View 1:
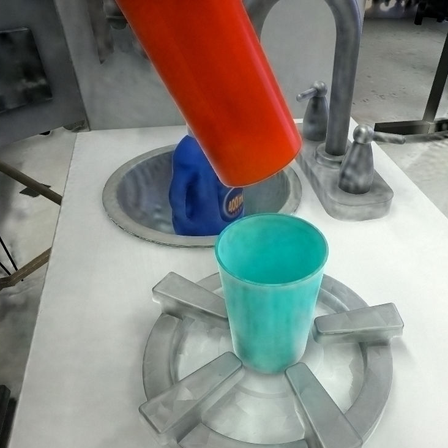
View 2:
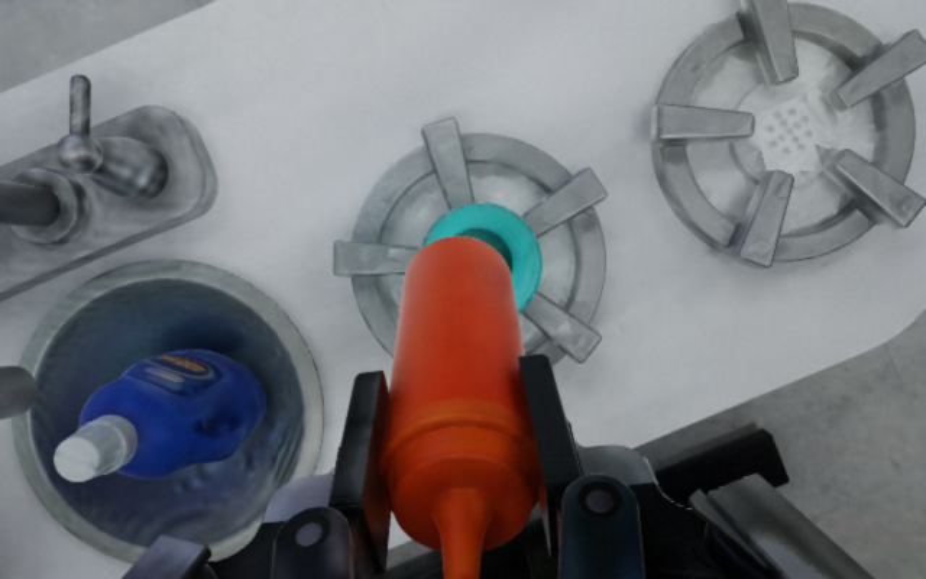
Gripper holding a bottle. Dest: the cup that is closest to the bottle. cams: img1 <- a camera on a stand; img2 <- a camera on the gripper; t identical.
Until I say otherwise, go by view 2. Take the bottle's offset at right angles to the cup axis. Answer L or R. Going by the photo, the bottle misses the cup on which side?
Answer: L

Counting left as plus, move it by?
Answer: -8.8 mm

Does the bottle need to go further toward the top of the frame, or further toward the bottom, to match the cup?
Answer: Further toward the top

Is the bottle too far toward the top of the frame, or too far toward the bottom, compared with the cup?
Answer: Too far toward the bottom

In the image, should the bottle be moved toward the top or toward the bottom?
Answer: Top

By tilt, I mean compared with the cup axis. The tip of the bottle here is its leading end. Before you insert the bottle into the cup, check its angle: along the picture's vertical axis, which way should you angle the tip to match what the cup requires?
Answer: Down

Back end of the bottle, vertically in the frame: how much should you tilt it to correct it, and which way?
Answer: 27°, up

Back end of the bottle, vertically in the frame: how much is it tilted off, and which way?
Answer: 27°, down
